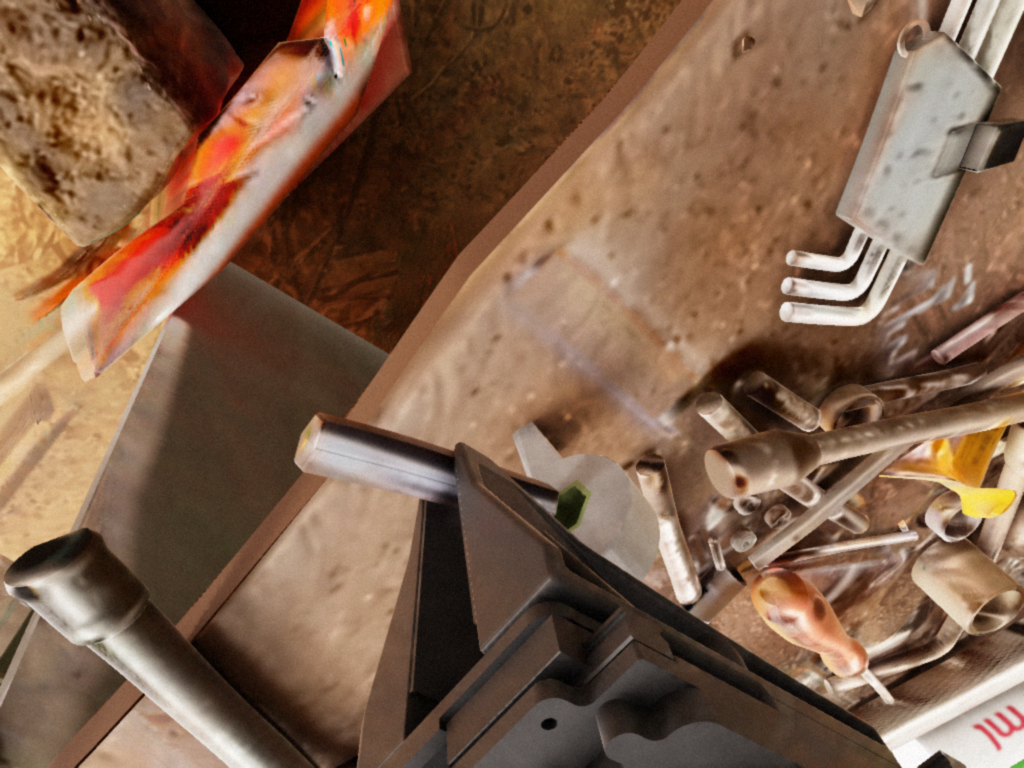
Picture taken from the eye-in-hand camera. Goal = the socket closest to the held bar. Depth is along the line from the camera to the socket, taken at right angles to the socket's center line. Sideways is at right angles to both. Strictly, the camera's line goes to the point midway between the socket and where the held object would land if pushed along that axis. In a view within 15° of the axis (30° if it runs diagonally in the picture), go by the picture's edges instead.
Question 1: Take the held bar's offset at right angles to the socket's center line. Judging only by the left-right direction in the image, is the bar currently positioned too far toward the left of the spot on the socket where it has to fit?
Yes
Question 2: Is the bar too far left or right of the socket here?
left
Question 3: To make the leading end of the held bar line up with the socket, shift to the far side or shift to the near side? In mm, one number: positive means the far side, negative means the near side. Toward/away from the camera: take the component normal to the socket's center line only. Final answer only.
-4
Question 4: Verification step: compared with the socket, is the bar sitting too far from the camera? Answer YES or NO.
YES
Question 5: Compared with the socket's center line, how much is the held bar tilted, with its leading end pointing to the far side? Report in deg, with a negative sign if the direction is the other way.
11
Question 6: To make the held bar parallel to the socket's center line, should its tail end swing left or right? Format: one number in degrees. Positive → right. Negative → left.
20
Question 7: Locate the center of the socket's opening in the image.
(563,512)
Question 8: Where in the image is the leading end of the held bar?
(547,506)
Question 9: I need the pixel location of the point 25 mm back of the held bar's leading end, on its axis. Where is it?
(494,492)
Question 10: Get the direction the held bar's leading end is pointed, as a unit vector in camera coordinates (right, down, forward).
[0.68, 0.30, 0.67]
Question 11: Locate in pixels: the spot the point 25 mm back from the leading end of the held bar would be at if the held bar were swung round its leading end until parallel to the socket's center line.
(506,462)
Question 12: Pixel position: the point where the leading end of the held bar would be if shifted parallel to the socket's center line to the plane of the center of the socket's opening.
(551,510)
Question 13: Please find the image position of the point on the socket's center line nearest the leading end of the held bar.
(559,508)
